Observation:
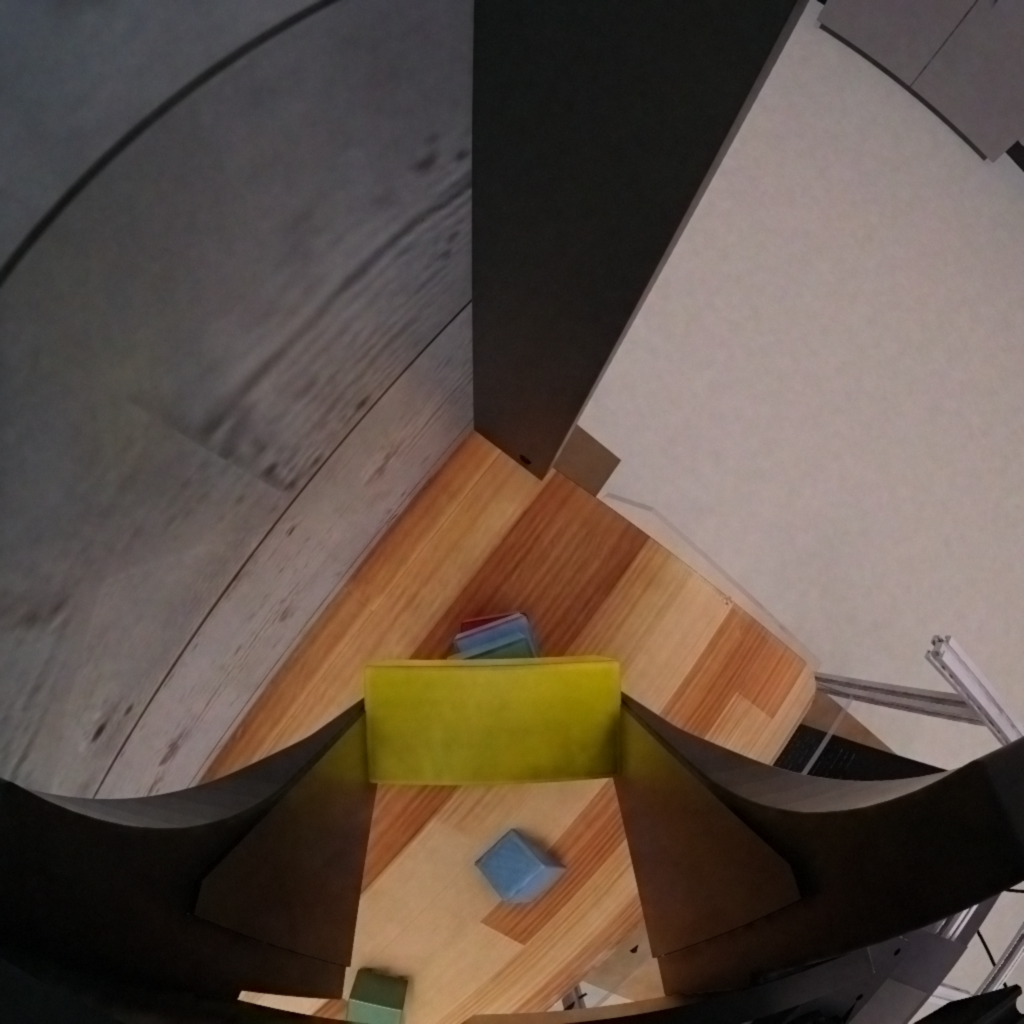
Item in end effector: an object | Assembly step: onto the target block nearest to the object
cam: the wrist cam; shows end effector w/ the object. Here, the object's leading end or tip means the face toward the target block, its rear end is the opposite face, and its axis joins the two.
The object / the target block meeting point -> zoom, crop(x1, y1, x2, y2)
crop(360, 560, 680, 880)
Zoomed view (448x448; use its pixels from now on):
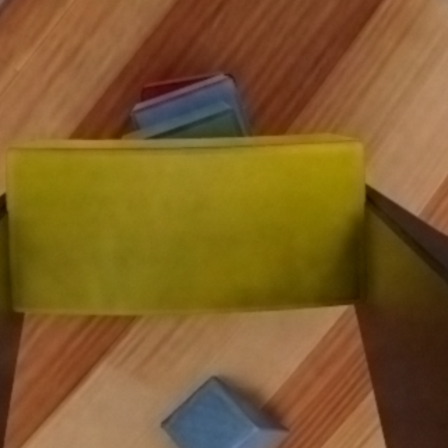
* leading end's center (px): [186, 208]
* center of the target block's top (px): [195, 187]
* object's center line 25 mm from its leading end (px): [186, 230]
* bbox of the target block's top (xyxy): [114, 108, 275, 263]
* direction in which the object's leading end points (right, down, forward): [-0.04, 0.22, 0.97]
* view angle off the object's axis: 8 degrees
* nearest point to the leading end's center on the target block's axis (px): [200, 206]
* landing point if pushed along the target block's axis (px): [183, 189]
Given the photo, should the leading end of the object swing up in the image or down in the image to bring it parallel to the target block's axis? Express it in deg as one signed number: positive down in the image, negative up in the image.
-4
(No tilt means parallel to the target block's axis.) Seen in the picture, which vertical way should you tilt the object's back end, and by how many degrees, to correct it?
Down, 4°
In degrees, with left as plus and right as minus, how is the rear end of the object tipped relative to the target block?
+2°
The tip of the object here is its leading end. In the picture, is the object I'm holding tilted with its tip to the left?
No
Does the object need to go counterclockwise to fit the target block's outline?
Yes
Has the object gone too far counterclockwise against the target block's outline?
No
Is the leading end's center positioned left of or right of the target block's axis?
left
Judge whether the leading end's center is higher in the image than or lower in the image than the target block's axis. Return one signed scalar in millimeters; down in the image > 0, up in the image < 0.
0.5
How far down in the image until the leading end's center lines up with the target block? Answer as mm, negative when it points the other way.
-0.5
